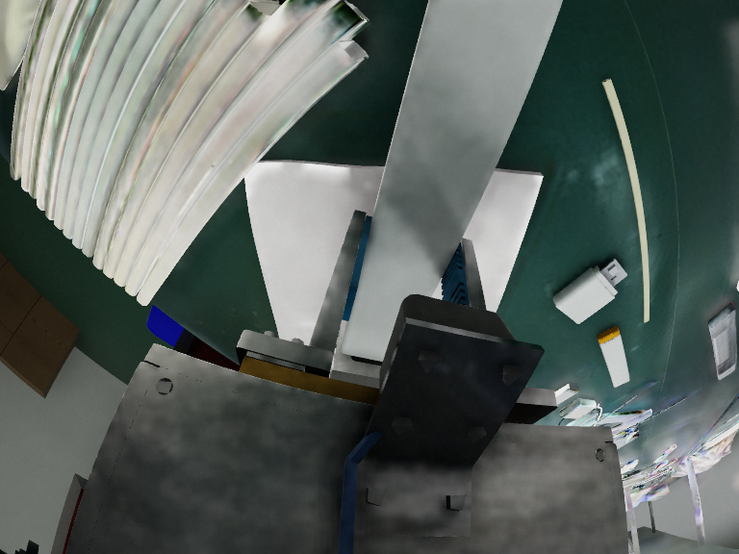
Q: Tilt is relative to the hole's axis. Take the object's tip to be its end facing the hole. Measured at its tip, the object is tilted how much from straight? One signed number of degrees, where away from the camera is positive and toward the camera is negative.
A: +4°
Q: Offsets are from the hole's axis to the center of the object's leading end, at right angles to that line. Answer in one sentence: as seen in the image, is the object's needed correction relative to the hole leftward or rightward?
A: Its needed correction is rightward.
